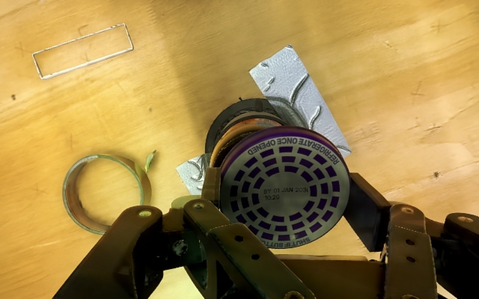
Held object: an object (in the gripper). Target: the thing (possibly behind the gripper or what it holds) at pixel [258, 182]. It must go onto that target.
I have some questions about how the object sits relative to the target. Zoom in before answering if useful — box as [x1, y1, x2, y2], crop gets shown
[160, 70, 380, 290]
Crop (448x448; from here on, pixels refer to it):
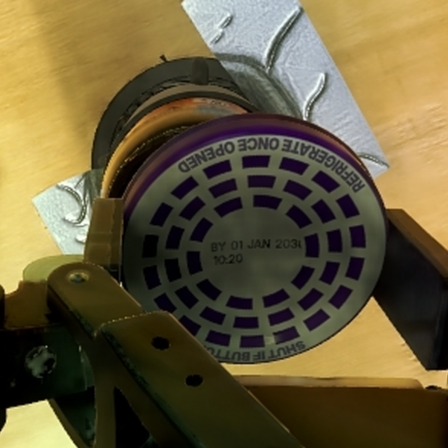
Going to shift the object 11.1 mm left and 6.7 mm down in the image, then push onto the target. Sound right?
No. Swing the object's back end 4 degrees left and 16 degrees up in the image, pivoting on its leading end. Then make that move, and push it straight on.
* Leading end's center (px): (248, 237)
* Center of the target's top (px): (200, 228)
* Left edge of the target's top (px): (103, 227)
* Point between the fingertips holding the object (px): (242, 226)
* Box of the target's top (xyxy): [104, 133, 297, 320]
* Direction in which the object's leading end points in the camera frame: [-0.03, -0.40, 0.92]
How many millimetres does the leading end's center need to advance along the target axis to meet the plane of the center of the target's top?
Hard to tell from nearly end-on: about 23 to 44 mm. A look from the side would settle it.
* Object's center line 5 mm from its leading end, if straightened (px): (249, 242)
